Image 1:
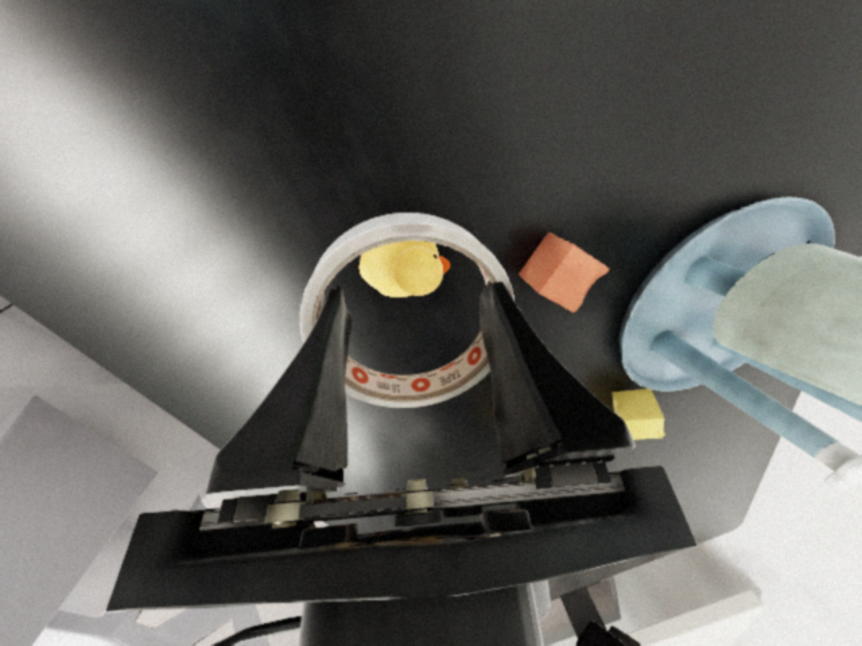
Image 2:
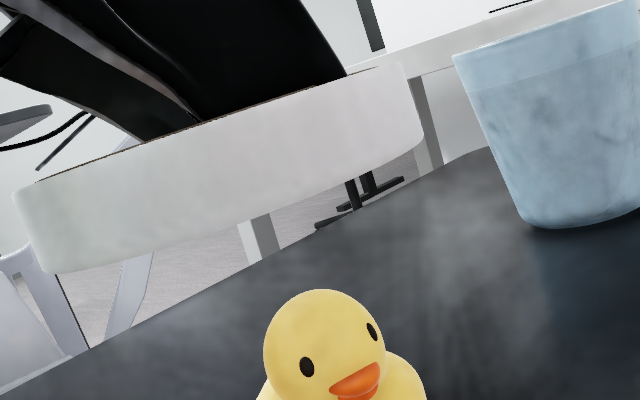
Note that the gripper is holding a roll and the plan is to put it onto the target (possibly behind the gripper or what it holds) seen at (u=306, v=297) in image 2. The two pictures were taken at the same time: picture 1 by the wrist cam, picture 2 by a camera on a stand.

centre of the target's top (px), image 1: [421, 279]
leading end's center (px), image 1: [409, 311]
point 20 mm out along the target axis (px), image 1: [427, 295]
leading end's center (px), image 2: [239, 198]
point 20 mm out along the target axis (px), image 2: [278, 215]
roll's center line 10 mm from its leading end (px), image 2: [224, 158]
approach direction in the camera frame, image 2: [0.31, 0.94, 0.15]
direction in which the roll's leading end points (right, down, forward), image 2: [0.32, 0.93, 0.15]
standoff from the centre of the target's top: 25.3 mm
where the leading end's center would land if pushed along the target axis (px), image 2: [275, 298]
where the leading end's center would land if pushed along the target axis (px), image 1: [404, 290]
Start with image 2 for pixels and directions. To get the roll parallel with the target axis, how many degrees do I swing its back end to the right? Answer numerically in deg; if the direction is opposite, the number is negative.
+0.7
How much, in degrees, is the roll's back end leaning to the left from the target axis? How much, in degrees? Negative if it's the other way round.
+0.7
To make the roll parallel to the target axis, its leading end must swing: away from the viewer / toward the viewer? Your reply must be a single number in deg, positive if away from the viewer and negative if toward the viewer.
+0.5
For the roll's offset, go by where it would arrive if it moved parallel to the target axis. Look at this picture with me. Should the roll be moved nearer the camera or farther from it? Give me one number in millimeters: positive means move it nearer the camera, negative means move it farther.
+8.0 mm
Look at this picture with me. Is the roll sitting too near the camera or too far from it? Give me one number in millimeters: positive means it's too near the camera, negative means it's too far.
-8.0 mm
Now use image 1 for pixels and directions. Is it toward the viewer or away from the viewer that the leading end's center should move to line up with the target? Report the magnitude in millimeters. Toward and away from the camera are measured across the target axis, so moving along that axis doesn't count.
3.0 mm toward
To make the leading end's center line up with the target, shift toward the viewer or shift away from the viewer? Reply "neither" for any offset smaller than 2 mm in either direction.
toward
